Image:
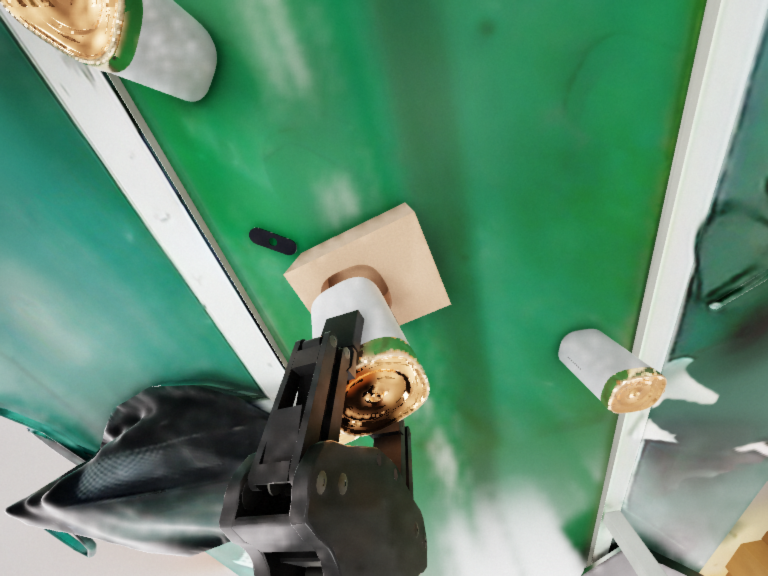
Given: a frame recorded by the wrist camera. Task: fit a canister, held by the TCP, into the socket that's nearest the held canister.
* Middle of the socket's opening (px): (357, 297)
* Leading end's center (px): (351, 310)
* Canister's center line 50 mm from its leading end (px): (366, 361)
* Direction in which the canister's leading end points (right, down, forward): [-0.27, -0.47, 0.84]
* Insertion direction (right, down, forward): [-0.05, -0.43, 0.90]
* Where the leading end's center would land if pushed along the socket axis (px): (353, 294)
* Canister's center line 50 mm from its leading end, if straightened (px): (344, 359)
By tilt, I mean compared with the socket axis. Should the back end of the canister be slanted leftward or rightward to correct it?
It should be slanted leftward.
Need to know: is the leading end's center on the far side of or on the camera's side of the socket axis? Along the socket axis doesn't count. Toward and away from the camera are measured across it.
Camera's side
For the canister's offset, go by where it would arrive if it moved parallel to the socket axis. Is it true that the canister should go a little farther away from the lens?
Yes
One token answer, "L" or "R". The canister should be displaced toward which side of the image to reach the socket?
R
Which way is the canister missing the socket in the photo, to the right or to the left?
It's missing it to the left.
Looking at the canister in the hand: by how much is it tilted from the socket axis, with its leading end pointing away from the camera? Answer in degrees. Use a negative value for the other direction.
-1
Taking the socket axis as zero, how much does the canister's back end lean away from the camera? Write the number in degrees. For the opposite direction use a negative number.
1
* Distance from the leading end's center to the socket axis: 4.2 mm
